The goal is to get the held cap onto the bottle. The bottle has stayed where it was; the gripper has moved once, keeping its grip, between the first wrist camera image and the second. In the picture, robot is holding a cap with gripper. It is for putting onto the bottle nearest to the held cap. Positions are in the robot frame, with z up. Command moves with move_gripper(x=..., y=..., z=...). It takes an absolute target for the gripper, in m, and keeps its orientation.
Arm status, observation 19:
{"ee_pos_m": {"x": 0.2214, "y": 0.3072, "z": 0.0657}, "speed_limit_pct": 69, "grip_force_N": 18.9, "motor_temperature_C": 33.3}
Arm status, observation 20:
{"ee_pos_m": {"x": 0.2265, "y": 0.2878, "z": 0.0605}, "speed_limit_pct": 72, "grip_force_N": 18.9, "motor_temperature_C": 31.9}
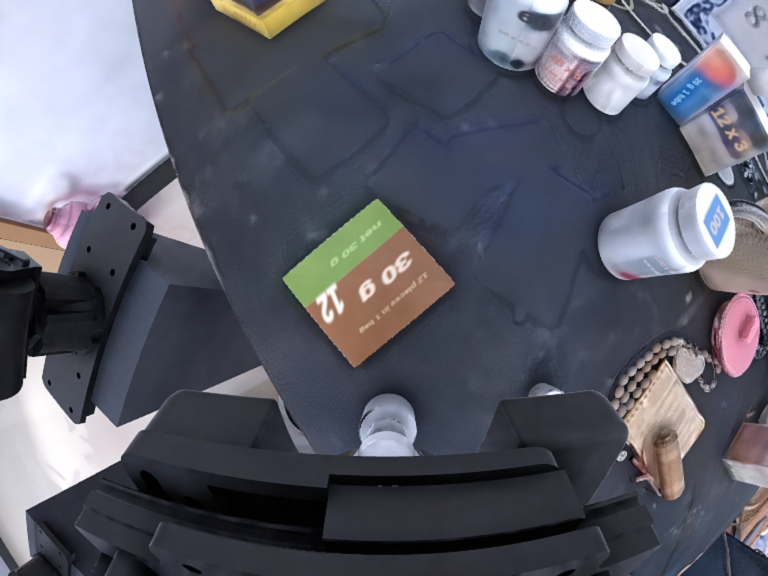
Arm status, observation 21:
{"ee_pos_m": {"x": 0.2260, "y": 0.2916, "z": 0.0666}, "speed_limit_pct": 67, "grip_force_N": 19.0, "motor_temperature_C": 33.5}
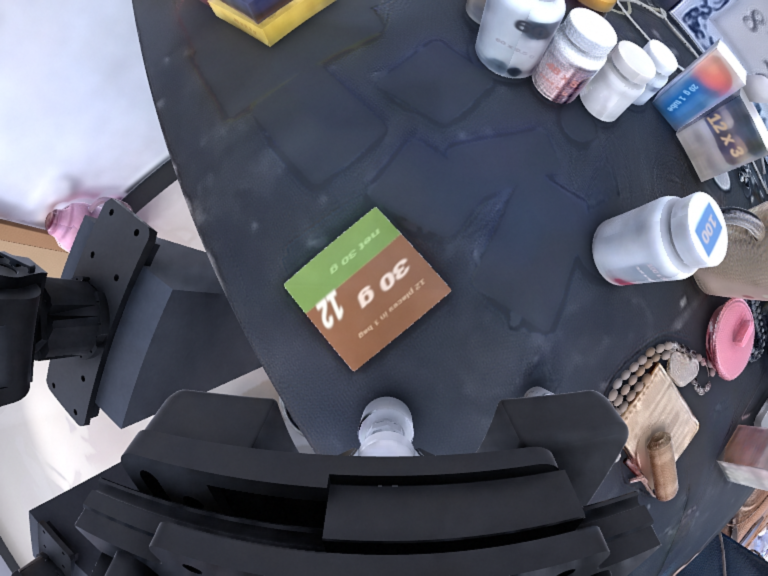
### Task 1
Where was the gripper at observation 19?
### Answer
{"x": 0.2214, "y": 0.3072, "z": 0.0657}
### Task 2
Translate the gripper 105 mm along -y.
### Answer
move_gripper(x=0.2260, y=0.1866, z=0.0666)
